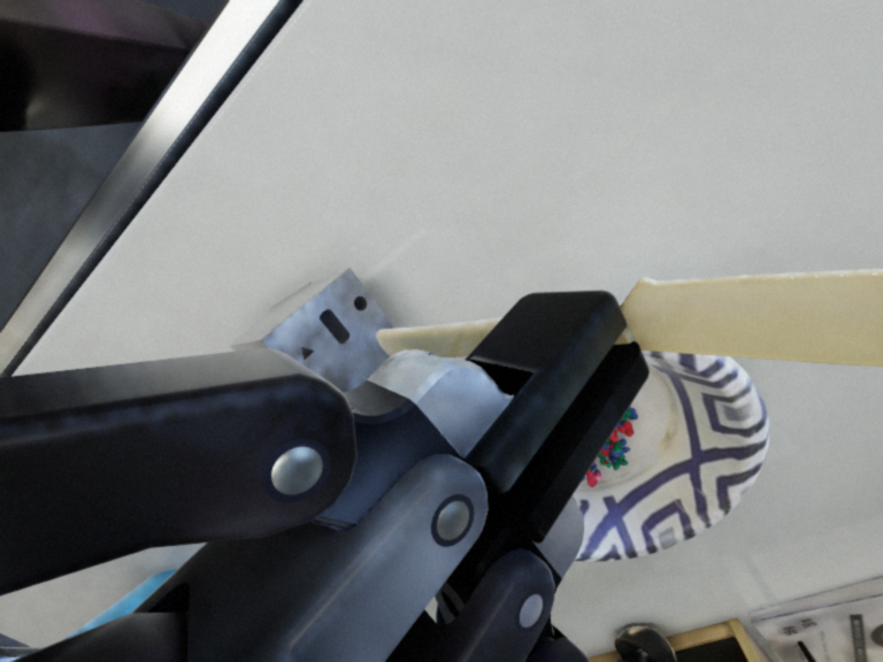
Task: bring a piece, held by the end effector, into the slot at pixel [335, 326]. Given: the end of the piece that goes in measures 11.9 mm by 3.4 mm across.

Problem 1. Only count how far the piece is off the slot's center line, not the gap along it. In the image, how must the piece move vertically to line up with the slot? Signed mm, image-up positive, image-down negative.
+9.0 mm
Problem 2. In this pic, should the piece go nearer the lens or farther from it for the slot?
Nearer
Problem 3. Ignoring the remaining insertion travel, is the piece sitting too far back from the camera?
Yes.
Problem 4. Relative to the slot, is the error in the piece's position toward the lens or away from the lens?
Away from the lens
